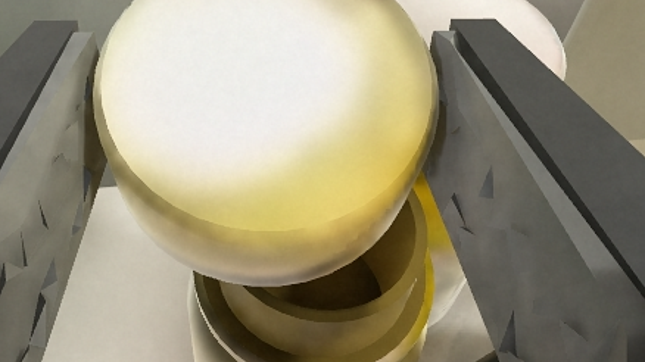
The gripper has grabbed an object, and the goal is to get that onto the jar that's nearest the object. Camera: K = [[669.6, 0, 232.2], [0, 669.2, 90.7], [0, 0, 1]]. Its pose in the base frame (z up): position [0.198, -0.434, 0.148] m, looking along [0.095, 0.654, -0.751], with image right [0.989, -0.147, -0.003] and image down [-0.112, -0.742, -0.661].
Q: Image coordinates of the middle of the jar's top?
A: [320, 219]
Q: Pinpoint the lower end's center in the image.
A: [262, 139]
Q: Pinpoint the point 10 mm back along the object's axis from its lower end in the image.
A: [264, 95]
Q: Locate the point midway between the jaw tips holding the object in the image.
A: [262, 93]
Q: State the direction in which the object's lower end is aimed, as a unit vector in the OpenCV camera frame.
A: [0.02, 0.49, 0.87]
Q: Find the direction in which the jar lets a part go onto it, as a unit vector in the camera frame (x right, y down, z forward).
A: [0.00, 0.66, 0.75]
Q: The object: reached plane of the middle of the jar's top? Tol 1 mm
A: No
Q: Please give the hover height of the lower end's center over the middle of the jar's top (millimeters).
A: 15 mm
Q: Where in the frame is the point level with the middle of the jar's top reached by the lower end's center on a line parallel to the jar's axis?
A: [258, 214]
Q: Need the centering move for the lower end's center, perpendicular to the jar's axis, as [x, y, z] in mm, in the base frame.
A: [7.5, -1.9, 0.0]
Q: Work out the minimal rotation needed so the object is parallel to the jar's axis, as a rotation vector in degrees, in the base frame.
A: [-12, 3, 0]
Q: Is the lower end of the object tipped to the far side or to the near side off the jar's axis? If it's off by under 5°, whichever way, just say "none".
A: Far side
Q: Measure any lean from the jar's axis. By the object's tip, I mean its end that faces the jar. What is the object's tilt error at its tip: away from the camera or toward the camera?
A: The tip is off by 12° away from the camera.
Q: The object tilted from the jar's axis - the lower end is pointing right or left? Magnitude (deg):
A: Left, 1°
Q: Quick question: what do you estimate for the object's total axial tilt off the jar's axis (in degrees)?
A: 12°
